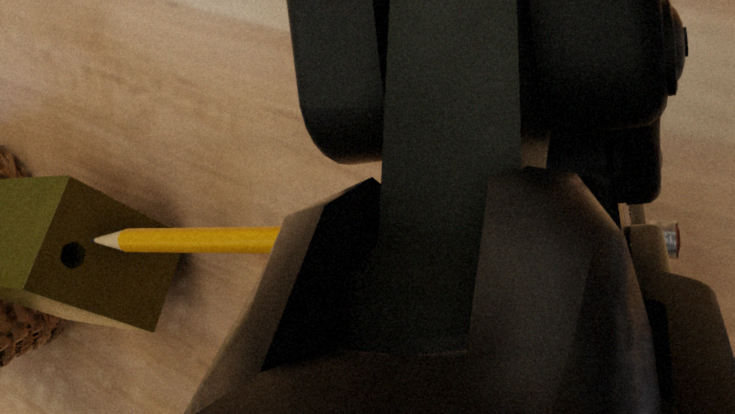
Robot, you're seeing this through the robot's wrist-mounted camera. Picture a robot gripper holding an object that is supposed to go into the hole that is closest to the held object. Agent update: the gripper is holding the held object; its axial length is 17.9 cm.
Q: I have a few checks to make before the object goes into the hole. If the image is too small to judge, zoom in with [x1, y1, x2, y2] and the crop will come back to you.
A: [40, 200, 160, 320]
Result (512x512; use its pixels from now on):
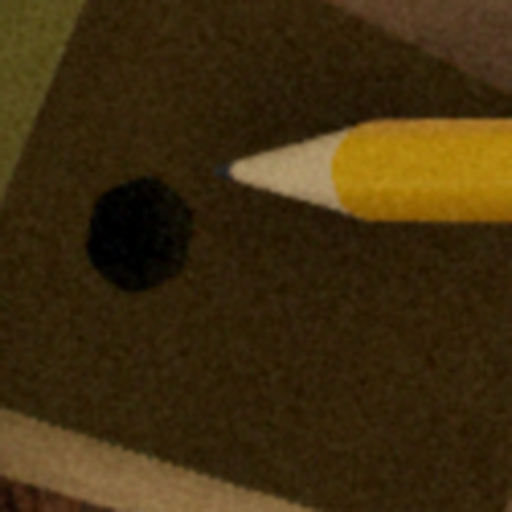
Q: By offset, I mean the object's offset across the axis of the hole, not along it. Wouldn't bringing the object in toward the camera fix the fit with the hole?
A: Yes
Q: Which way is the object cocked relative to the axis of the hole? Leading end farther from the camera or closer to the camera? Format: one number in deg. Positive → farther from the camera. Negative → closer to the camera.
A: -3
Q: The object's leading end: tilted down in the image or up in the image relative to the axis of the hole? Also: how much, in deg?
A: Down, 1°
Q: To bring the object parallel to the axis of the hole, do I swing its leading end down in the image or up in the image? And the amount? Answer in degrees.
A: Up, 1°
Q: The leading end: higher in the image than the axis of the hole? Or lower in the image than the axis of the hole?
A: Higher
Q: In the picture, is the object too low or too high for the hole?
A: It's too high in the picture.
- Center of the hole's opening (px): (140, 234)
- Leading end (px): (214, 171)
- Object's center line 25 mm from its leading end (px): (435, 171)
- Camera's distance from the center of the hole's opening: 23.8 cm
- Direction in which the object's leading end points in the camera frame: [-0.87, 0.03, 0.49]
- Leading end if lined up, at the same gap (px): (187, 237)
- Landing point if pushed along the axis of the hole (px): (167, 169)
